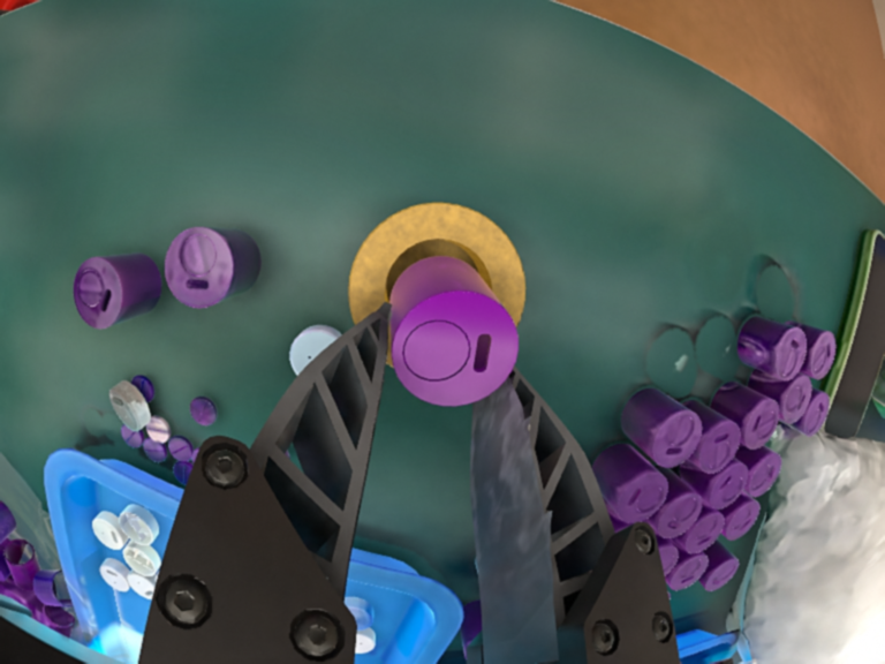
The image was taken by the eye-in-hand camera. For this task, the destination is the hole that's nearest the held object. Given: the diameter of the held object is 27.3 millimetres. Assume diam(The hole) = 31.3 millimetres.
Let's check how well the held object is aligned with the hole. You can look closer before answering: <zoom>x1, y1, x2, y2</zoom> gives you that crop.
<zoom>350, 230, 560, 440</zoom>
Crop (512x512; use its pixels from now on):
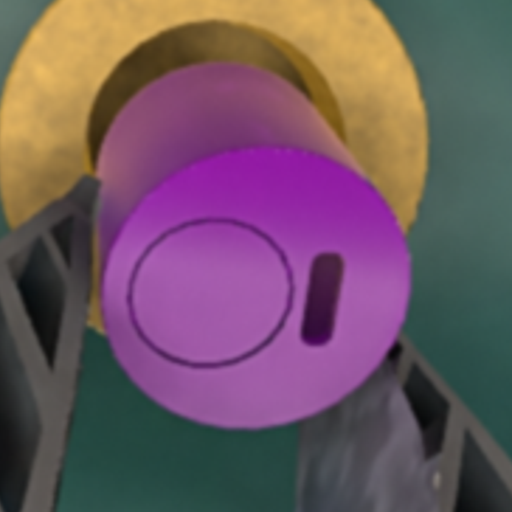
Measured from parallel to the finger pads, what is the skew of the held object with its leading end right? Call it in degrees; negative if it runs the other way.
0
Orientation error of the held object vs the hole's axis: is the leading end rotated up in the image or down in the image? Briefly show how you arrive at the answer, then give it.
Leading end at [217, 178]
30 mm back along its center line: [259, 297]
If it were straight, that would be at [250, 232]
The difference has a component of 67.5 px down in the image
At about 11.41 px/mm, that's 67.5 / 11.41 = 5.9 mm
Its rear end leans asin(5.9 / 30) = 11° that way, so its leading end points up in the image
Final answer: up
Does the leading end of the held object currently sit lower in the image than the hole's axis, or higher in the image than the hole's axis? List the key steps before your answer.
Leading end at [217, 178], hole at [216, 153]
Gap along the axis ≈ 5.6 mm
Pushed straight in, it lands at [212, 171]
Its miss has a component of 18.8 px down in the image
Scale that way ≈ 8.37 px/mm
Offset = 18.8 / 8.37 = 2.2 mm
Final answer: lower
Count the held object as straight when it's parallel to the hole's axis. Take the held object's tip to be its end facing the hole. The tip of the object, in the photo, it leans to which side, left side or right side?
left
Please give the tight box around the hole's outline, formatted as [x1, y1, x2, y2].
[83, 20, 345, 281]
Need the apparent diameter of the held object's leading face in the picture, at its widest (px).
240
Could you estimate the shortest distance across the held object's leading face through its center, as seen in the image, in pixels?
223
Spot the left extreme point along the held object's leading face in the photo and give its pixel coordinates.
[95, 182]
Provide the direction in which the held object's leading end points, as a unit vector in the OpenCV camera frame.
[-0.13, -0.40, 0.91]
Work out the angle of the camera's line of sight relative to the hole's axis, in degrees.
9
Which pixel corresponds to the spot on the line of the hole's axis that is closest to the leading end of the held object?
[220, 159]
